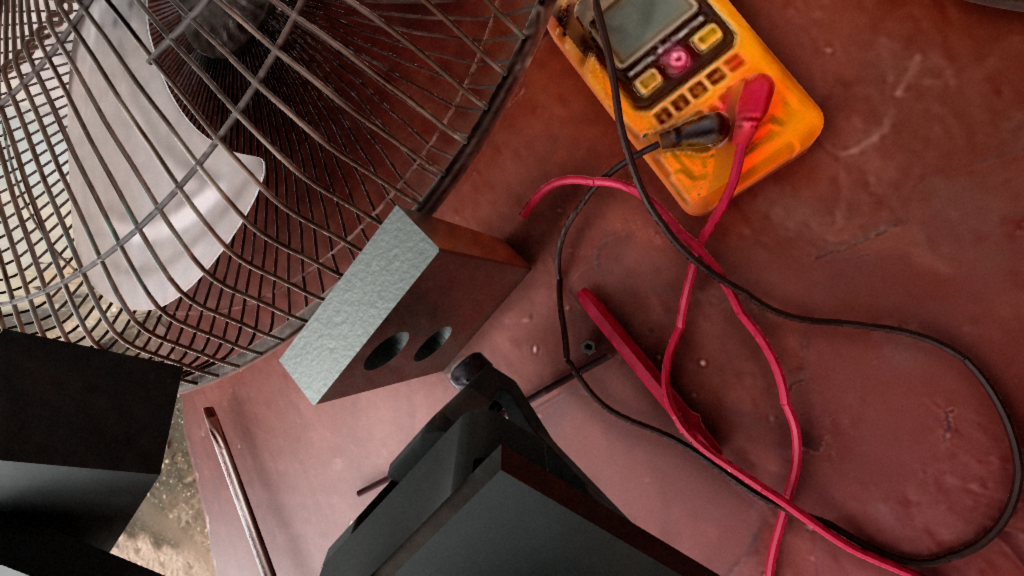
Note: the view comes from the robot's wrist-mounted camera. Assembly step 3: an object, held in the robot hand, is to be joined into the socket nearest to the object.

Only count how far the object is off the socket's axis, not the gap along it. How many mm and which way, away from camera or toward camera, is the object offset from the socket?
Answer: 9.1 mm away from the camera.
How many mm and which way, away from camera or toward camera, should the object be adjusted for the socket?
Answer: 9.1 mm toward the camera.
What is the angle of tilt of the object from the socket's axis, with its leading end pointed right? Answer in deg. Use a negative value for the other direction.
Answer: 0
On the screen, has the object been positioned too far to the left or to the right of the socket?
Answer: It has been positioned too far to the right.
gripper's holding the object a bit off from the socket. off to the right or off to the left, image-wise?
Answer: to the right
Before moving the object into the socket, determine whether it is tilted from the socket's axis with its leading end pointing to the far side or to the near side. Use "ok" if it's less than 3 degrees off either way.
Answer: ok
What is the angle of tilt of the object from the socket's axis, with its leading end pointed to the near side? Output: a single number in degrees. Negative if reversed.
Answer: 0
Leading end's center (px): [463, 364]
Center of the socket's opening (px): [433, 344]
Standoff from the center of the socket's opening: 11.8 mm
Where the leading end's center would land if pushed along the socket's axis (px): [444, 343]
